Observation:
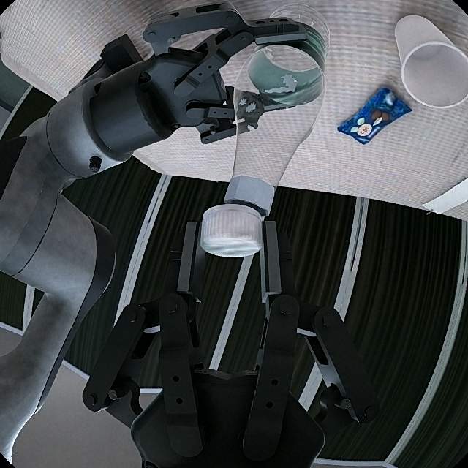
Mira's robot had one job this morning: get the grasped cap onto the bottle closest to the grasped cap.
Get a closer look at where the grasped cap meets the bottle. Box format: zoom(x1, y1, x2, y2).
zoom(200, 160, 300, 260)
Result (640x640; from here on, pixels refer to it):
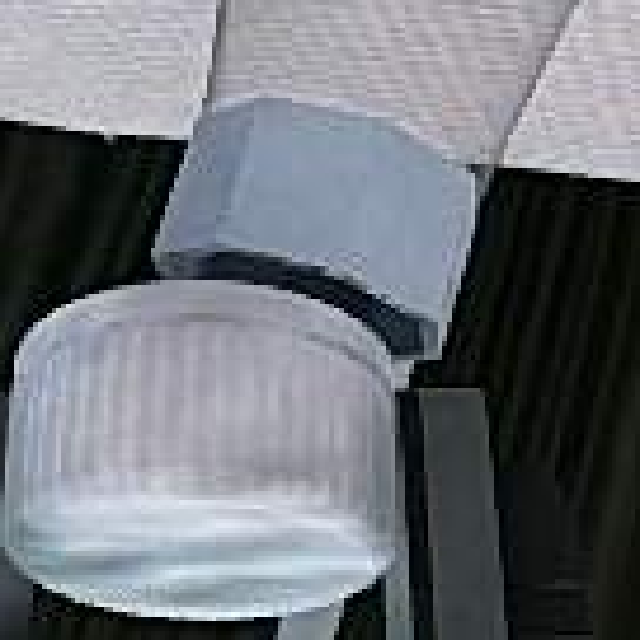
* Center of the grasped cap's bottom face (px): (203, 375)
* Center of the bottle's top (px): (297, 308)
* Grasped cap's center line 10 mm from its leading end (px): (200, 484)
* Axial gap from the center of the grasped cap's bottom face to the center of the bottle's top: 7.8 mm
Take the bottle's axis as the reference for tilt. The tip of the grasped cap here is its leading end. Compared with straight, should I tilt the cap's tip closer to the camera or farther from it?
Closer to the camera.
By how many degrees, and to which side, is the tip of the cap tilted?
14.5° to the left
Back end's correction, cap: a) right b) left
b
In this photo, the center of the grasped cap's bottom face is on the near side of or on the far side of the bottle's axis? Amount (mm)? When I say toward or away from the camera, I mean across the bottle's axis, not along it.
0.6 mm to the far side
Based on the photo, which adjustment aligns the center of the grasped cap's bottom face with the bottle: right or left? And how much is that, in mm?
5.8 mm right
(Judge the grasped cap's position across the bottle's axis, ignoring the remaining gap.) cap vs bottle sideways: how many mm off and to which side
5.8 mm, left
